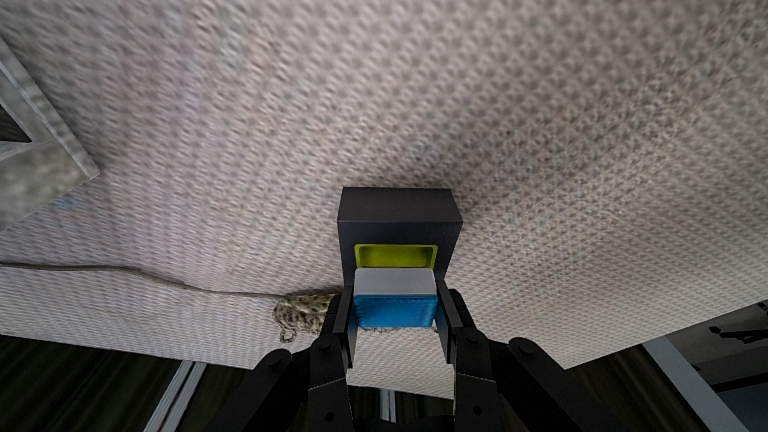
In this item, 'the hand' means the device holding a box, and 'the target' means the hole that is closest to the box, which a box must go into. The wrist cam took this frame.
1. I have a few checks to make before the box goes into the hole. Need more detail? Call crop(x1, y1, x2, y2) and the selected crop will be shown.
crop(280, 220, 450, 390)
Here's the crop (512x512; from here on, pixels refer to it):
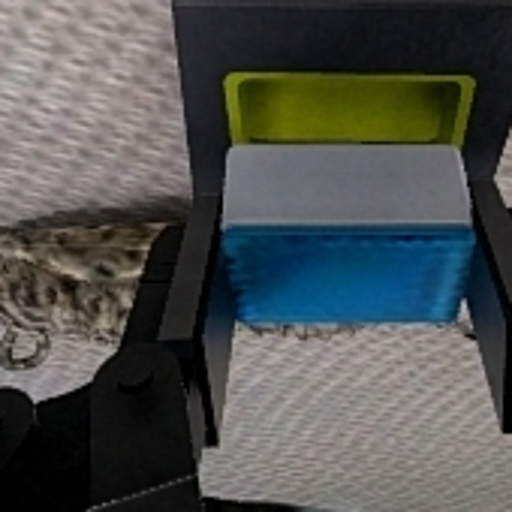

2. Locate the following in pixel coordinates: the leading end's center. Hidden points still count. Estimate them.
(342, 190)

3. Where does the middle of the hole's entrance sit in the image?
(347, 134)

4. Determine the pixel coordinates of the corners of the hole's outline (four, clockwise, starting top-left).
(237, 79), (468, 81), (442, 181), (241, 180)

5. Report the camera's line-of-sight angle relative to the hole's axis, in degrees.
52°

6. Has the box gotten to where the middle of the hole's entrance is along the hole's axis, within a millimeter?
No

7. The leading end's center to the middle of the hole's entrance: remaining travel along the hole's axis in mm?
16.4 mm

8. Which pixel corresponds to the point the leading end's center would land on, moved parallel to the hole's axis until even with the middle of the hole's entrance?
(338, 126)

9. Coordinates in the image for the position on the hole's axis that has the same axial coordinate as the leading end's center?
(352, 198)

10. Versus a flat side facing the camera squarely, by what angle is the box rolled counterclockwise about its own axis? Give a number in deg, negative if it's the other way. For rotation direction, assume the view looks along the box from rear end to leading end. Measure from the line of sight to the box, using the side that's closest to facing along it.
-5

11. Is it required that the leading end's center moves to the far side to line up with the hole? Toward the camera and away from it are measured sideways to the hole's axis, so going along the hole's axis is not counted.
Yes

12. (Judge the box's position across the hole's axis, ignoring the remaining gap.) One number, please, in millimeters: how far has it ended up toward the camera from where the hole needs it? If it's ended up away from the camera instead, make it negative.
+2.9 mm

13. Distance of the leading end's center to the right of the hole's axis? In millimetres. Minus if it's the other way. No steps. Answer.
-1.9

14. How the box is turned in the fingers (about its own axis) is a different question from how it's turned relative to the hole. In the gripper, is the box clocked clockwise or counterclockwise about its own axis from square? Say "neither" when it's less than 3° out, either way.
Clockwise

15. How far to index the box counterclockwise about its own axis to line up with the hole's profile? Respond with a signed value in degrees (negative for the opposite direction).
0
